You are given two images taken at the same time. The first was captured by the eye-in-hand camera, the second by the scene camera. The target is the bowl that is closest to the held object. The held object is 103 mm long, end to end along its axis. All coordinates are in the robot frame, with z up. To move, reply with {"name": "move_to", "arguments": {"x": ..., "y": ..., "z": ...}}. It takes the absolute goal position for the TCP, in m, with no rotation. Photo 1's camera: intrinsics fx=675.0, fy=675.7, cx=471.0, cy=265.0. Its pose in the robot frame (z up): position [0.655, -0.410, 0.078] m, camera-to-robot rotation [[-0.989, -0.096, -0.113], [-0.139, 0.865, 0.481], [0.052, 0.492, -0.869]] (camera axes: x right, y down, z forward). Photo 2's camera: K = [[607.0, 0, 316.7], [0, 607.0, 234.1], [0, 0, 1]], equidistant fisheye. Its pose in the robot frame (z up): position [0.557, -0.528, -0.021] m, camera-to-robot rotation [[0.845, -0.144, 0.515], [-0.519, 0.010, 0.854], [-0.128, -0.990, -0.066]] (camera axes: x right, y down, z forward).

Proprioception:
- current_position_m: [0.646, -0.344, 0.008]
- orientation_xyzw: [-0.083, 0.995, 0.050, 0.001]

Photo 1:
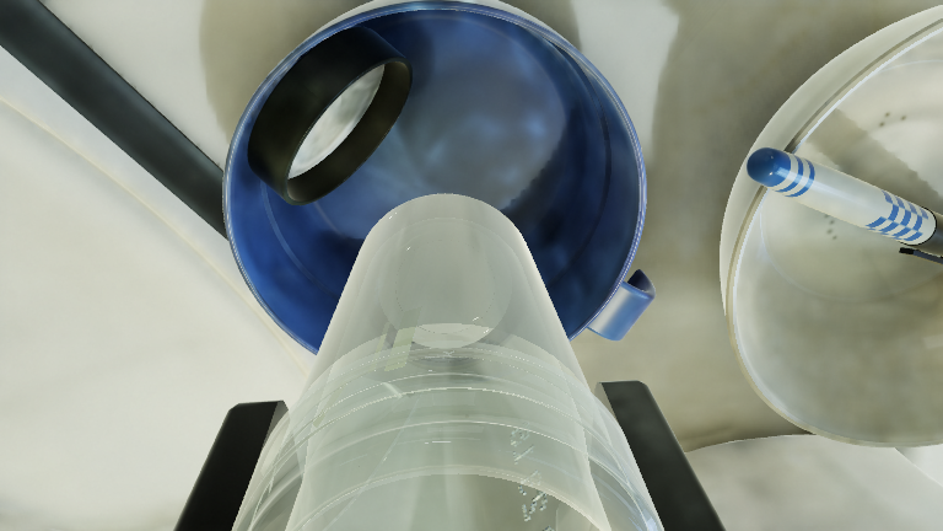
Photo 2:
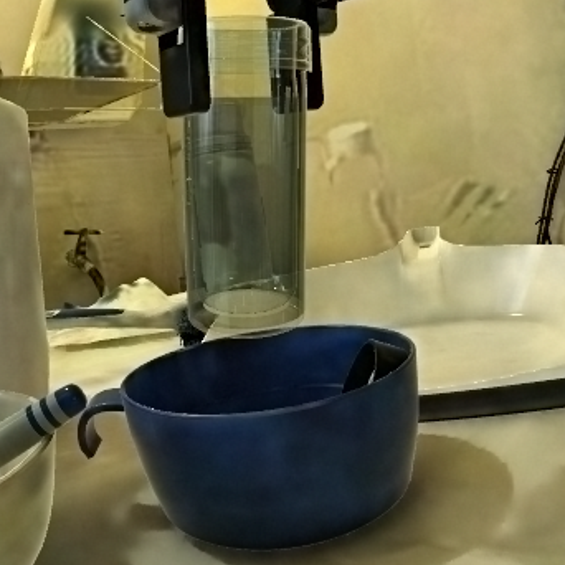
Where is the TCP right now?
[0.646, -0.344, 0.008]

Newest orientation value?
[-0.083, 0.995, 0.050, 0.001]
